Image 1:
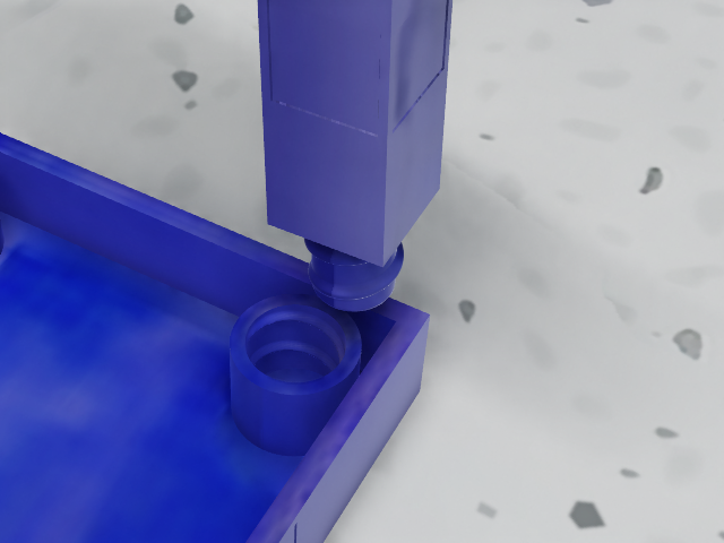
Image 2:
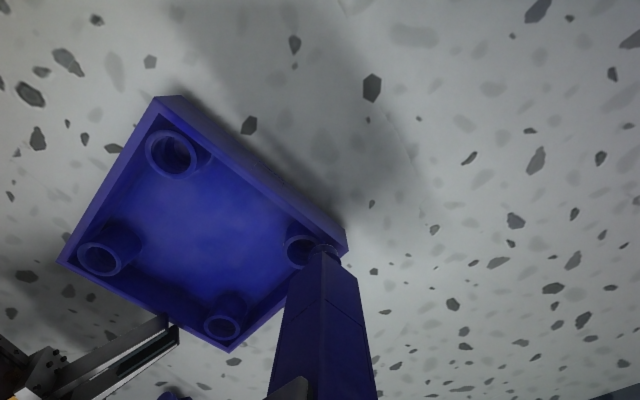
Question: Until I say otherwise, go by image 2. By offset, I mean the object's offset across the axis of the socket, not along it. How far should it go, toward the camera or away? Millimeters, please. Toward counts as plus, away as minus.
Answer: -7 mm

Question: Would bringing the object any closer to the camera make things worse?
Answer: Yes

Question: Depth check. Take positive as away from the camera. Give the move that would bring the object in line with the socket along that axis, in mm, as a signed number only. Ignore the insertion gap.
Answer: +7

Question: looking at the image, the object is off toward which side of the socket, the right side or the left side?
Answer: the right side

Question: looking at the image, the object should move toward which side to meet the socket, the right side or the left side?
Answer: the left side

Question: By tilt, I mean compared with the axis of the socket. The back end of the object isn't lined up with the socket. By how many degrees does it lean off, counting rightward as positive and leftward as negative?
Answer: -2°

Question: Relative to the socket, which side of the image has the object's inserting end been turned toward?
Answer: Right

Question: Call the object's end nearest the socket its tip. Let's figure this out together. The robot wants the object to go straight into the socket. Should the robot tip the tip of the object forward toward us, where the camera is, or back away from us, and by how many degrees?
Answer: Forward toward us, 2 degrees.
